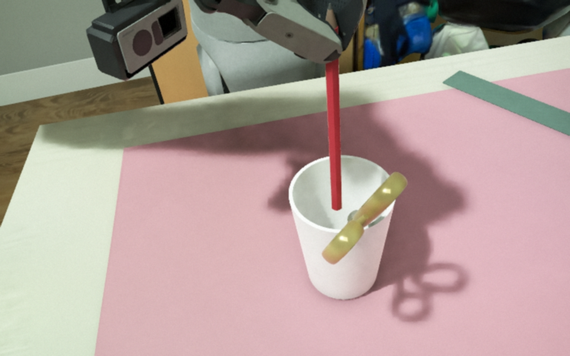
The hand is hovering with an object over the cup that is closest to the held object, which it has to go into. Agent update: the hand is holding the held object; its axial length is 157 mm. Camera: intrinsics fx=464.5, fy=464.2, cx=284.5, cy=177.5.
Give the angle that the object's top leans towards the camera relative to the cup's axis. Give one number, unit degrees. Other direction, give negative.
-1
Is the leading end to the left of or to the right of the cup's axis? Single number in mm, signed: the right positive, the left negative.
-3.9
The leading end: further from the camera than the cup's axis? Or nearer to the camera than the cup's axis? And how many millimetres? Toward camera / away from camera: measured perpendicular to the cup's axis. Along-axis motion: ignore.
Nearer, 16.2 mm
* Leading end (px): x=336, y=206
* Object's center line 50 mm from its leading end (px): x=335, y=156
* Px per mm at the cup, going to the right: 1.3
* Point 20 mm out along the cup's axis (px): x=341, y=172
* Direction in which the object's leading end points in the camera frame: [0.10, 0.73, 0.68]
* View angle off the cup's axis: 44°
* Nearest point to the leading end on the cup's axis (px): x=341, y=191
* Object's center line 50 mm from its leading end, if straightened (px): x=335, y=157
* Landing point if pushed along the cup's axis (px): x=336, y=206
